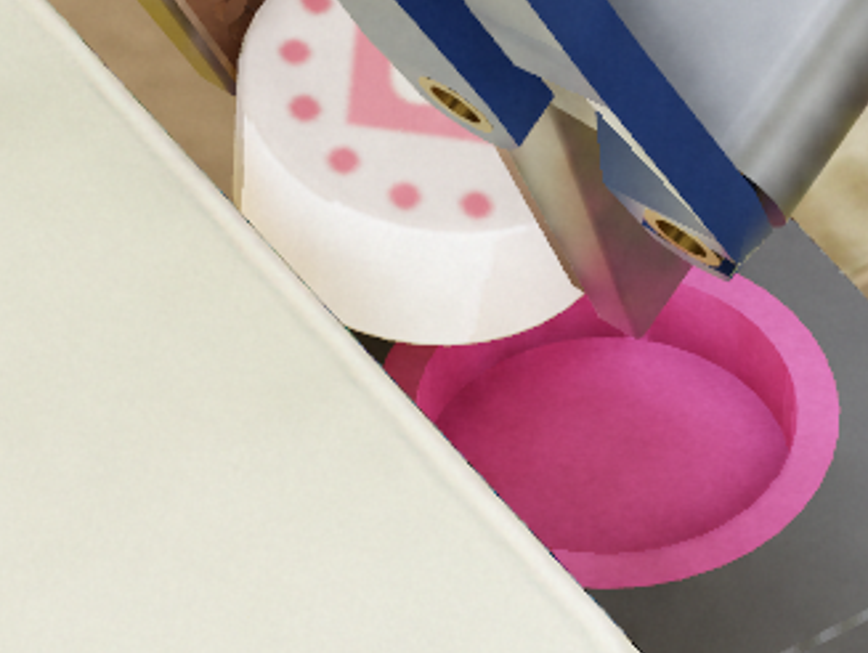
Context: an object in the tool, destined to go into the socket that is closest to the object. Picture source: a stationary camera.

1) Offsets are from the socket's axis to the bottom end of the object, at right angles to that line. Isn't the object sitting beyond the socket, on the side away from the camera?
Yes

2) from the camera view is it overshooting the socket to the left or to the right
to the left

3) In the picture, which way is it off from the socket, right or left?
left

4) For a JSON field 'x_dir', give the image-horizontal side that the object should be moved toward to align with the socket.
right

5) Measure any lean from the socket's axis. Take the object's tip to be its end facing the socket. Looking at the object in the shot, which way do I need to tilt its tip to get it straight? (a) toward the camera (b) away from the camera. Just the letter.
a

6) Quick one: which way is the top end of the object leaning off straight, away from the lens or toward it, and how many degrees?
Toward the lens, 8°

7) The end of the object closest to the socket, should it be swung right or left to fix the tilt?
It should be swung right.
